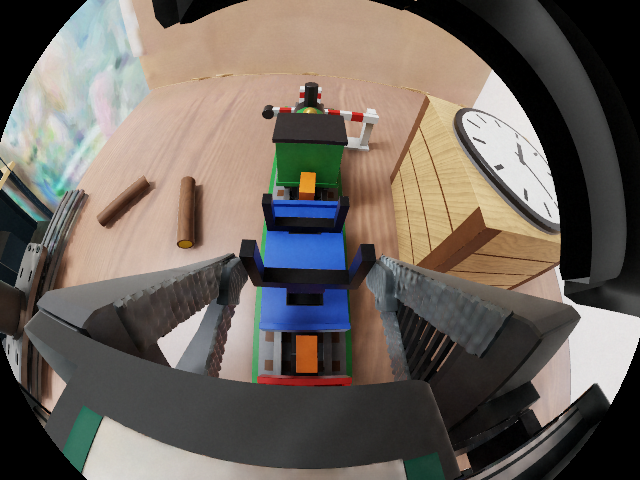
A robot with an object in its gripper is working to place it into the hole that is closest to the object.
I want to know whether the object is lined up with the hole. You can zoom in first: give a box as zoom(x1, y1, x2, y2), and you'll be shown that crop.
zoom(260, 220, 360, 320)
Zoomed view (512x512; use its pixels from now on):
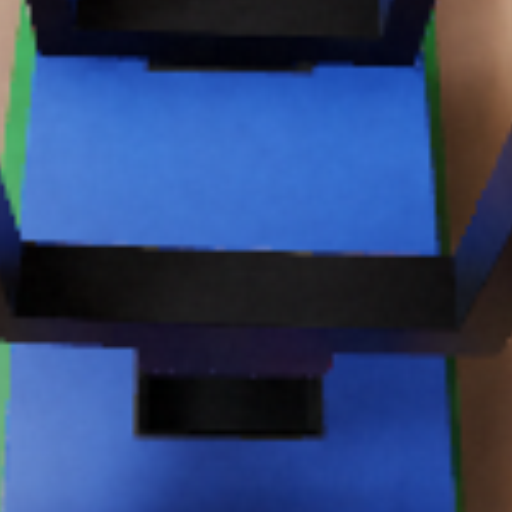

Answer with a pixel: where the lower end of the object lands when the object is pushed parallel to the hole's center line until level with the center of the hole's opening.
(228, 394)

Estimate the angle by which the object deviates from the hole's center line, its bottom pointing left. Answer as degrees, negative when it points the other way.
0

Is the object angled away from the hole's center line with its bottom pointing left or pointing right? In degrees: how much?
0°

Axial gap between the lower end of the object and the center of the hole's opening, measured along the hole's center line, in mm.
Hard to tell from nearly end-on: about 12 to 28 mm. A look from the side would settle it.

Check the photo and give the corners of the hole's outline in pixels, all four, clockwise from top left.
(143, 354), (314, 356), (316, 430), (142, 429)

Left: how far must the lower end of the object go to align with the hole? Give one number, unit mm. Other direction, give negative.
0.0

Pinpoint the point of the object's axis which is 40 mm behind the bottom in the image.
(245, 172)

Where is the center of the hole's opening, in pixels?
(229, 393)

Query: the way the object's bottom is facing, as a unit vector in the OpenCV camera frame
[-0.08, 0.52, 0.85]

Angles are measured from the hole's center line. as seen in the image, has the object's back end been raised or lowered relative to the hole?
it's been raised.

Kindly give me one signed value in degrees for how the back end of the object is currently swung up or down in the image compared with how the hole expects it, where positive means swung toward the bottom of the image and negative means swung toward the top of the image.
-4°

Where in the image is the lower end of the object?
(233, 346)

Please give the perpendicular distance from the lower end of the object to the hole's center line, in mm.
0.1 mm
